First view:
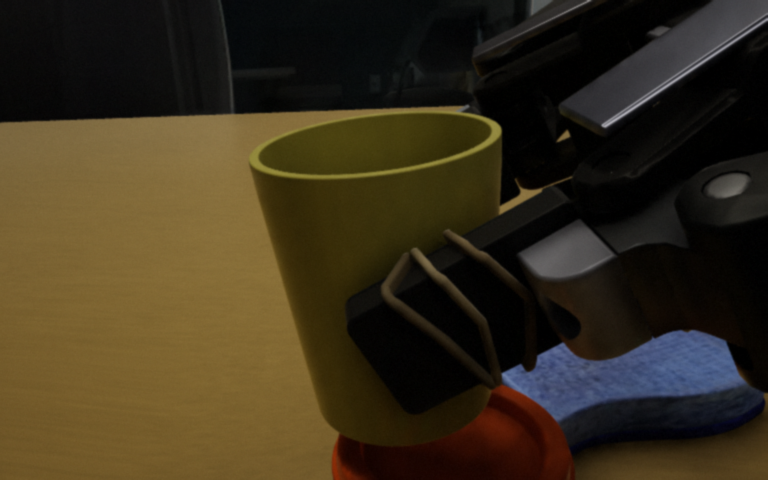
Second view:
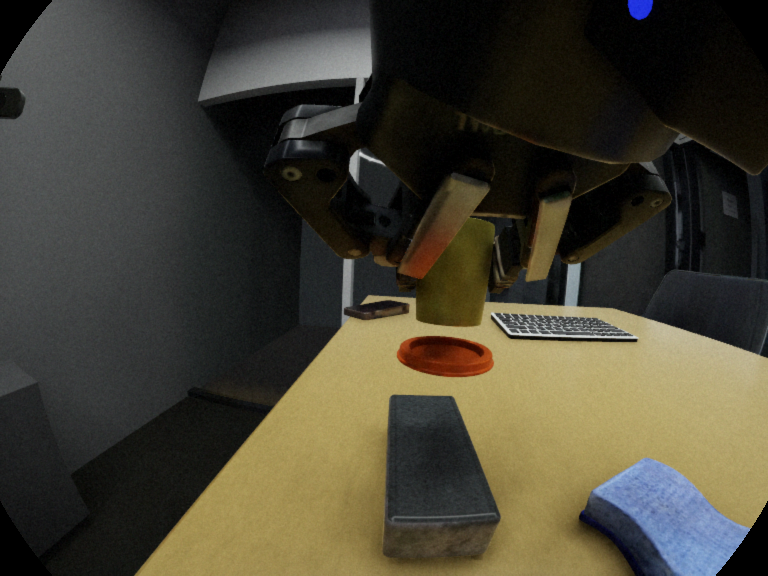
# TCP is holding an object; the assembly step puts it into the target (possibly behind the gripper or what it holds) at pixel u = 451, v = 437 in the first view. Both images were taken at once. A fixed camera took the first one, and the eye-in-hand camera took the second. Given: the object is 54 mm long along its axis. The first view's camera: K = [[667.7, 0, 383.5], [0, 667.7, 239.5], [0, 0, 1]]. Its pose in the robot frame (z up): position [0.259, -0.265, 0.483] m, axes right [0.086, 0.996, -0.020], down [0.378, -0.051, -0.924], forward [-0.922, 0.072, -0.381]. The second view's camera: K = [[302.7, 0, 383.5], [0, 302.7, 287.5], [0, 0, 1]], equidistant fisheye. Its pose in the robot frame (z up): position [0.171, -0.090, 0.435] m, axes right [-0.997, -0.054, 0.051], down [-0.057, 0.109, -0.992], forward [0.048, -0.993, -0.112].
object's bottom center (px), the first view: (404, 390)
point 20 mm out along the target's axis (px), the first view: (453, 358)
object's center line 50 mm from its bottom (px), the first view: (376, 159)
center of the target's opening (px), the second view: (446, 348)
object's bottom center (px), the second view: (448, 322)
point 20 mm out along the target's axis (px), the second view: (450, 311)
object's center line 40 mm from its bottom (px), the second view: (453, 249)
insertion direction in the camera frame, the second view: [-0.05, 0.99, 0.11]
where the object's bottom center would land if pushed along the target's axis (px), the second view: (446, 342)
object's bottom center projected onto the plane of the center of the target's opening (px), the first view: (405, 437)
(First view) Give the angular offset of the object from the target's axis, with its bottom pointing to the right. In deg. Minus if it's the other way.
5
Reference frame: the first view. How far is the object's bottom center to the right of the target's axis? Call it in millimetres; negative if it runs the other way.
-10.0
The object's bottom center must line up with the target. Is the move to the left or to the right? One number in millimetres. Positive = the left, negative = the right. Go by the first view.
-10.0
